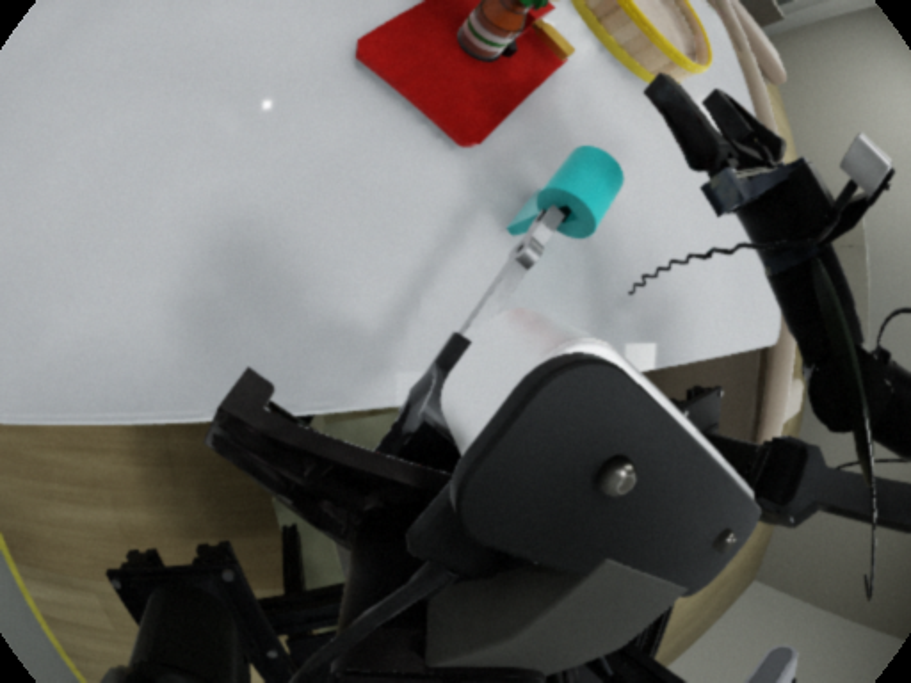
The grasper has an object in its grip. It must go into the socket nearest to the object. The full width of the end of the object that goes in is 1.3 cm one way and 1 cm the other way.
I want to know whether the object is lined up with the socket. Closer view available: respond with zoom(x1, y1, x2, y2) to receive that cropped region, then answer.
zoom(450, 140, 630, 320)
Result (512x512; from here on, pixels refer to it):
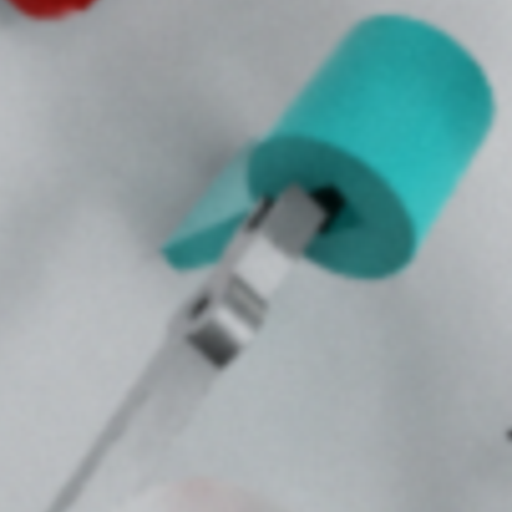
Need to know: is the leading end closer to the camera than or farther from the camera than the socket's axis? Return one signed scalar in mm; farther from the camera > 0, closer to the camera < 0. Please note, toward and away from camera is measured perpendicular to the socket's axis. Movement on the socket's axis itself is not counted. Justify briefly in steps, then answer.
Leading end at (295, 204), socket at (328, 210)
Gap along the axis ≈ 2.1 mm
Pushed straight in, it lands at (299, 197)
Its miss has a component of 6.0 px farther from the camera
Scale that way ≈ 2.79 px/mm
Offset = 6.0 / 2.79 = 2.2 mm
Final answer: +2.2
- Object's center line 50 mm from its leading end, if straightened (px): (170, 375)
